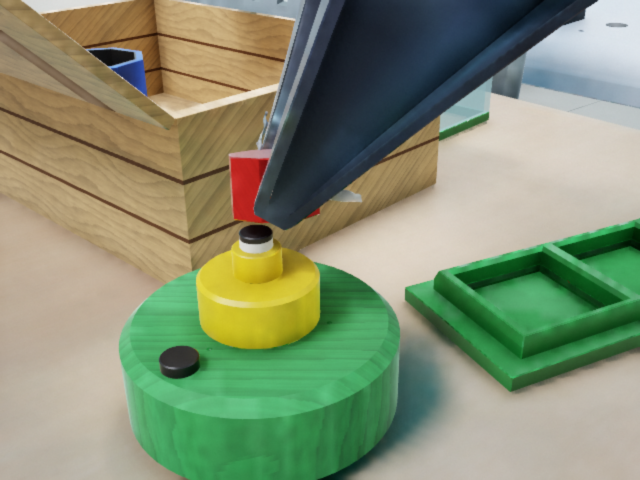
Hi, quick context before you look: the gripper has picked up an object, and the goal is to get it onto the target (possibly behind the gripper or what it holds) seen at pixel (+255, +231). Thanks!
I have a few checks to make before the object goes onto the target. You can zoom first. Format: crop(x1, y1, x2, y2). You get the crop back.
crop(230, 160, 360, 290)
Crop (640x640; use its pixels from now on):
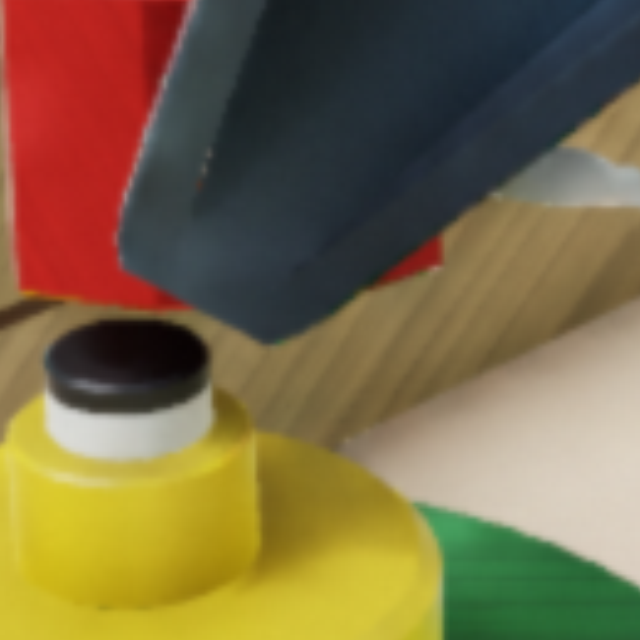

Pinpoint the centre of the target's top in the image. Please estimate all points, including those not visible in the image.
[126, 350]

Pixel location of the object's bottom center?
[223, 272]

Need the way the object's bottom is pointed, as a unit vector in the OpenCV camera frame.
[0.03, 0.97, 0.22]

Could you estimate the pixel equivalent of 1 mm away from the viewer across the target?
9.0

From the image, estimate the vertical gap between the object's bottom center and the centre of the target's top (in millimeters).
3.1 mm

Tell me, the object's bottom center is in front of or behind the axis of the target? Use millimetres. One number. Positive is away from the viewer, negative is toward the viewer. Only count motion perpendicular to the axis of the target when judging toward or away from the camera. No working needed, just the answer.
1.7

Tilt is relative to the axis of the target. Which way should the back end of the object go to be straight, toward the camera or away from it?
Toward the camera, by 14°.

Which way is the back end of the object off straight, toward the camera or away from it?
Away from the camera, by 14°.
